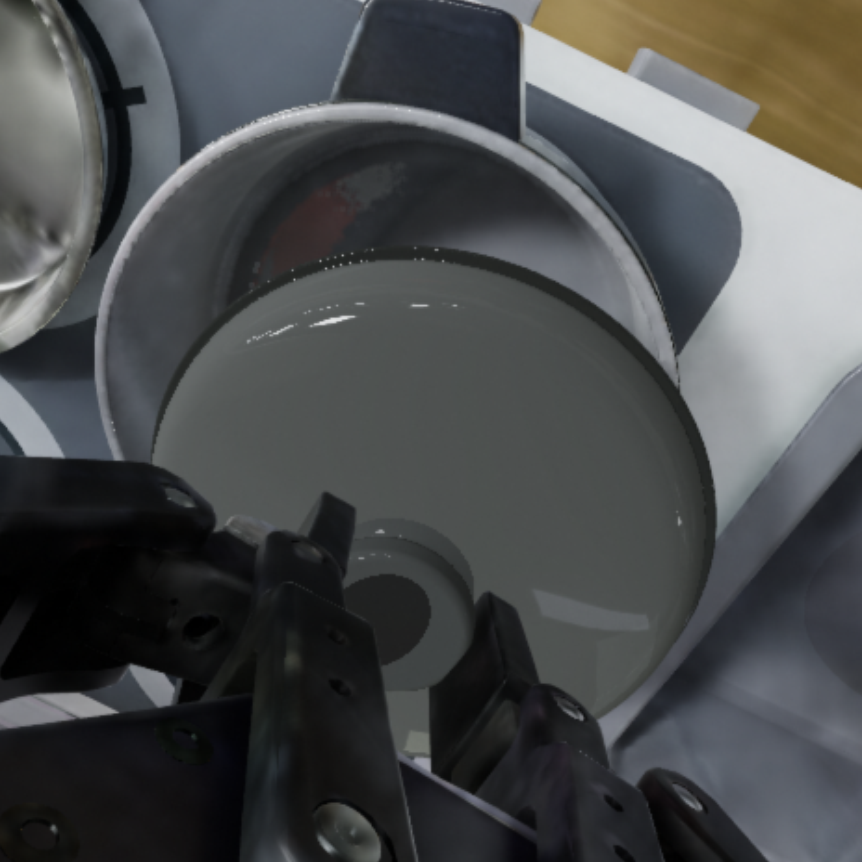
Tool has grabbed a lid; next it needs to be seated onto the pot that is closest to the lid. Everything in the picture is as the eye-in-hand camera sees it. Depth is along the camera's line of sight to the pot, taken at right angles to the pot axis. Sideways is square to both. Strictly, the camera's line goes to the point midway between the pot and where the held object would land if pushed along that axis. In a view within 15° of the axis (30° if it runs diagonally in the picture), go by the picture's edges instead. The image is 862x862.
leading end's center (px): (417, 525)
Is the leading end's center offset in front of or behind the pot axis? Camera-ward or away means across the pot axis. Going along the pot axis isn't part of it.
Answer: behind
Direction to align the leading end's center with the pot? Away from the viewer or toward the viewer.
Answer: toward
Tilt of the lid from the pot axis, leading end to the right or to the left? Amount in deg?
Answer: 1° left
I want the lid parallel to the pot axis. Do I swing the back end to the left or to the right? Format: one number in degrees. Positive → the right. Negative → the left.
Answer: -1
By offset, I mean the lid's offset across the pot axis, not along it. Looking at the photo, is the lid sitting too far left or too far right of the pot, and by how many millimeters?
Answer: Too far right, 18.3 mm
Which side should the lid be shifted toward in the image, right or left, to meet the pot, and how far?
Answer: Left, 18.3 mm
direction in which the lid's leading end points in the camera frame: [0.20, -0.46, 0.87]
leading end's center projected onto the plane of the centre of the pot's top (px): (418, 521)
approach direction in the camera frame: [0.20, -0.44, 0.88]
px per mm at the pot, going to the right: 4.8
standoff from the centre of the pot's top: 1.9 mm
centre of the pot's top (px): (367, 426)
